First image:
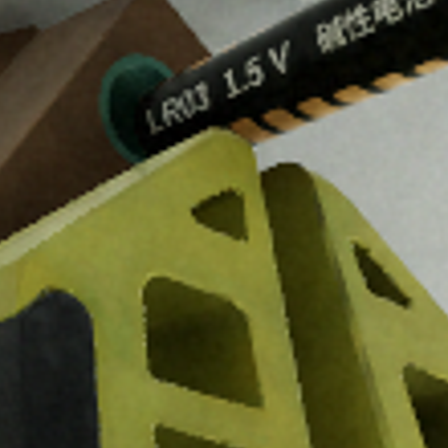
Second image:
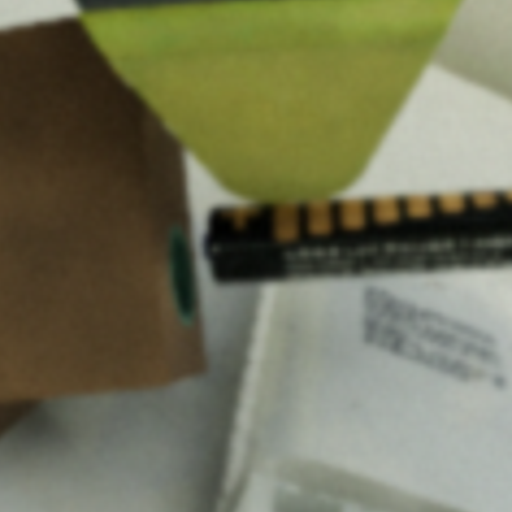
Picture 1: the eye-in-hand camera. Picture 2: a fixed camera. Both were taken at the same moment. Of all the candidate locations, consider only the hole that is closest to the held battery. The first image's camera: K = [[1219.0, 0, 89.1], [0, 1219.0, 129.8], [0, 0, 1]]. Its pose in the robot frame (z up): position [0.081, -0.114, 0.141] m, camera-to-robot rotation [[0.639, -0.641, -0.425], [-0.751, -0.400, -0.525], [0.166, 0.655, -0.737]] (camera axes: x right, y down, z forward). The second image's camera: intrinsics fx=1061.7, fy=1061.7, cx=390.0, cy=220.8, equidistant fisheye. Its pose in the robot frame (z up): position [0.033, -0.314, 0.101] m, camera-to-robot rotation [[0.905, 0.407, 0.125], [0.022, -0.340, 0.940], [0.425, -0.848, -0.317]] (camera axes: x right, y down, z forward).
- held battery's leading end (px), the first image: (162, 133)
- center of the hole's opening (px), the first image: (147, 112)
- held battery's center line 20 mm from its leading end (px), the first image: (293, 73)
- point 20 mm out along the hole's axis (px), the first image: (275, 67)
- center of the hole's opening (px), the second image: (182, 275)
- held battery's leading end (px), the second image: (203, 246)
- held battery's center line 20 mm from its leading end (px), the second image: (359, 237)
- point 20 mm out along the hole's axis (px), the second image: (334, 257)
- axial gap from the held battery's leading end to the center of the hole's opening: 3.6 mm
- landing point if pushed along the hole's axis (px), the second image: (176, 250)
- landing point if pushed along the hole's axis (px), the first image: (141, 140)
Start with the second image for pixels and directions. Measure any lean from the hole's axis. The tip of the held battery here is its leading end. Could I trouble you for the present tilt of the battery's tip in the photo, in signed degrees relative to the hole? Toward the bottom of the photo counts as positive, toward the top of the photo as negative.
-3°
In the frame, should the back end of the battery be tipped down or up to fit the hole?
up
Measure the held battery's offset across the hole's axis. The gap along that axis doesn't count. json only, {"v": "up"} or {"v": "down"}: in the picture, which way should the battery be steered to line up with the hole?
{"v": "down"}
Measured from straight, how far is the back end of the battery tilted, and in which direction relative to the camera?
4°, away from the camera
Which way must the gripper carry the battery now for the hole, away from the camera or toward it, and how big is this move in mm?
Away from the camera, 1.2 mm.
